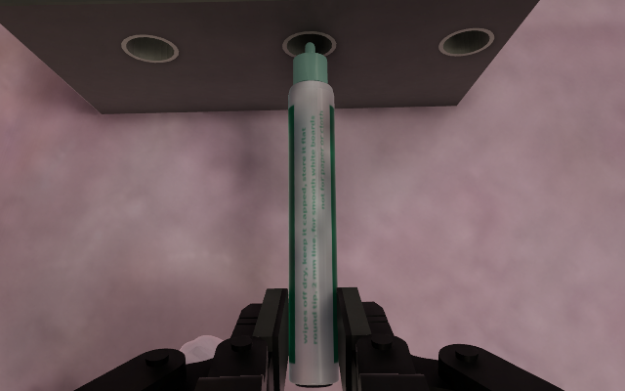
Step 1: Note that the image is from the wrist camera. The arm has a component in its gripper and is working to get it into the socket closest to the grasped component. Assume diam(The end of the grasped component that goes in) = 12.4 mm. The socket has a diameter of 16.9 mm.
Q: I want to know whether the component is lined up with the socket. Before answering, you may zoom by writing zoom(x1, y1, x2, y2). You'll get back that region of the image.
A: zoom(210, 0, 370, 160)
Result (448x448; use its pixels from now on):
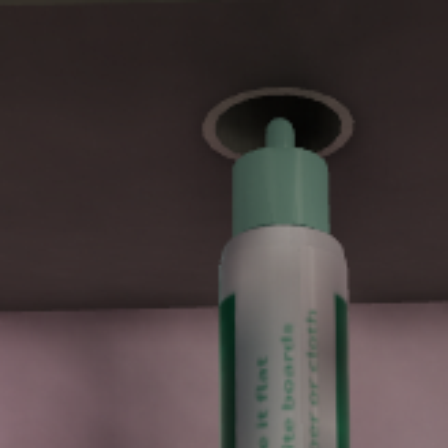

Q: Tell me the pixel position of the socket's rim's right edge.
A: (341, 126)

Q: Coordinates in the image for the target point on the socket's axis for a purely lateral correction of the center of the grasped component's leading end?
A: (278, 132)

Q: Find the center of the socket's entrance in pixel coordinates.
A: (278, 129)

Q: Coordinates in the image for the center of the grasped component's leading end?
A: (279, 119)

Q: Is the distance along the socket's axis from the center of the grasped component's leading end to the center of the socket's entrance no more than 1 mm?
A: yes

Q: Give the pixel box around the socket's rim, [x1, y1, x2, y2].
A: [214, 94, 341, 160]

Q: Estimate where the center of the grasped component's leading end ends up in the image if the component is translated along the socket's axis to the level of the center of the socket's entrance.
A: (279, 116)

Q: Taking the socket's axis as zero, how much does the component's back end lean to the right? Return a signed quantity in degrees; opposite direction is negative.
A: -1

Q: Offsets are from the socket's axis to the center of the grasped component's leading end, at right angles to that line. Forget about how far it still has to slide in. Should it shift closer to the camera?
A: No

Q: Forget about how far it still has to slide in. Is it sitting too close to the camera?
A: Yes

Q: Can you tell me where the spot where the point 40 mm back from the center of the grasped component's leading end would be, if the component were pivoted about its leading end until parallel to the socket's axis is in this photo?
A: (289, 409)

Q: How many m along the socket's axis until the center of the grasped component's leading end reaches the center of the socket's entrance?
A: 0.0004 m
